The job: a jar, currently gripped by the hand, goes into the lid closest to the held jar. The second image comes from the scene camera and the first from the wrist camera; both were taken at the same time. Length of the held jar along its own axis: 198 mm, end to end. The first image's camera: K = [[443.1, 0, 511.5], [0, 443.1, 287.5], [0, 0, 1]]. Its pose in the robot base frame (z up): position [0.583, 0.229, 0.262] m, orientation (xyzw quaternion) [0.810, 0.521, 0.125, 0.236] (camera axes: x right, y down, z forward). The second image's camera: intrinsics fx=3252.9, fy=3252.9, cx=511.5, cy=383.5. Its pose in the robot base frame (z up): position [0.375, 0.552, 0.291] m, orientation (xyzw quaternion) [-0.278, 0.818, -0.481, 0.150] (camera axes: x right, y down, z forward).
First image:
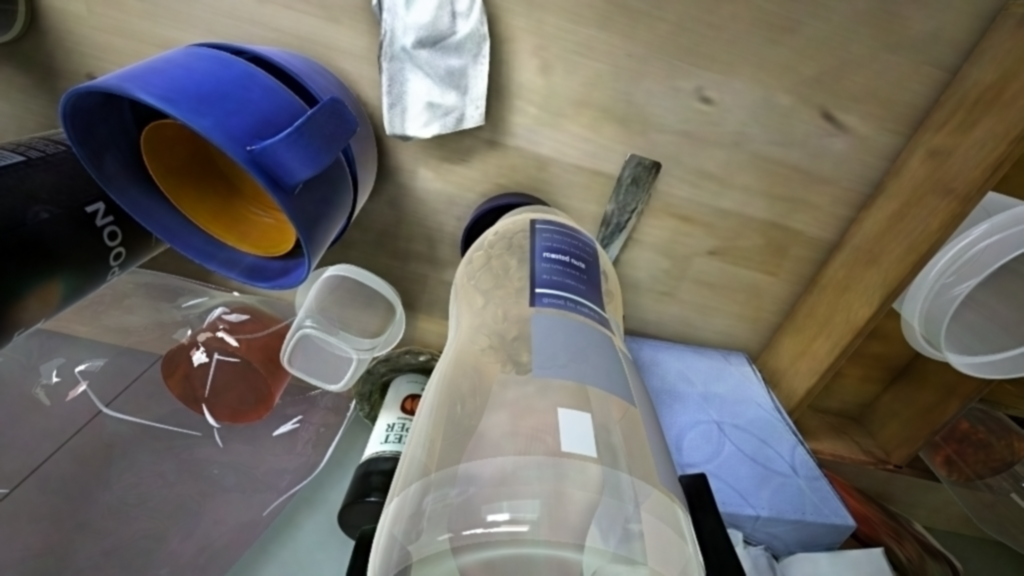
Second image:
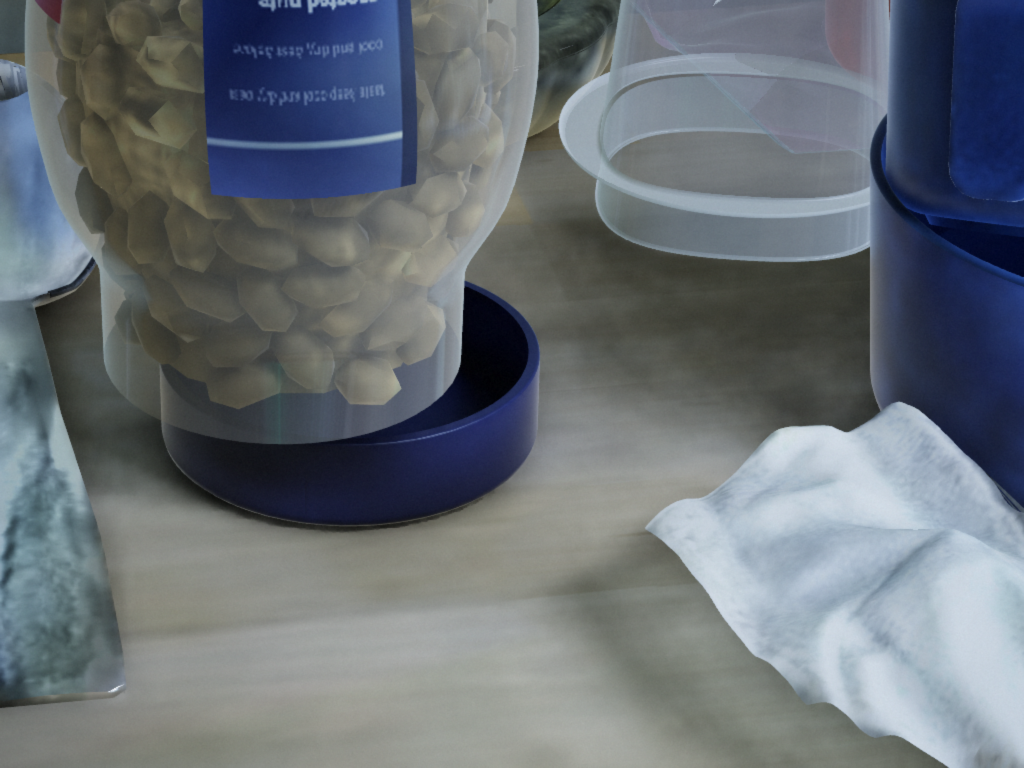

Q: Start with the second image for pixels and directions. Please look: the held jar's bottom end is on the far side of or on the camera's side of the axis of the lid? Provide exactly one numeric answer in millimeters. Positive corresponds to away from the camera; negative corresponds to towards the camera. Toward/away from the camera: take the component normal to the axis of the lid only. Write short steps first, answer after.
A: The second image: leading end at [283, 354], lid at [350, 347]
The first image: leading end at [535, 253], lid at [513, 252]
Let g be the gap along the axis, d the offset away from the second image's camera, and s the offset to the right in the second image
s ≈ -11.5 mm
In the second image it looks -1.1 mm out along the axis: 0.88 g + 0.48 d + 0.01 s = -1.1
In the first image it looks -0.8 mm out along the axis: 0.45 g + 0.84 d - 0.31 s = -0.8
Solving: g = 2.4 mm, d = -6.5 mm
=> -6.5

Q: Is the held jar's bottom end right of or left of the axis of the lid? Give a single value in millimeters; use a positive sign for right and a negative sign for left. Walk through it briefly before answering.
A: Leading end at [283, 354], lid at [350, 347]
Gap along the axis ≈ 2.3 mm
Pushed straight in, it lands at [283, 366]
Its miss has a component of 66.9 px left
Scale that way ≈ 5.8 px/mm
Offset = 66.9 / 5.8 = 11.5 mm
=> -11.5
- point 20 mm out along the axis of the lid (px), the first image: [512, 267]
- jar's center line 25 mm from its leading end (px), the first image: [535, 272]
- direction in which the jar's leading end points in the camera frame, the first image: [0.04, -0.51, 0.86]
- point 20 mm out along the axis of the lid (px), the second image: [349, 245]
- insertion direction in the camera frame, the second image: [-0.02, 0.87, 0.49]
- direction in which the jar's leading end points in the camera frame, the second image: [-0.02, 0.87, 0.49]
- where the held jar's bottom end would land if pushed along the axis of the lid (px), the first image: [535, 251]
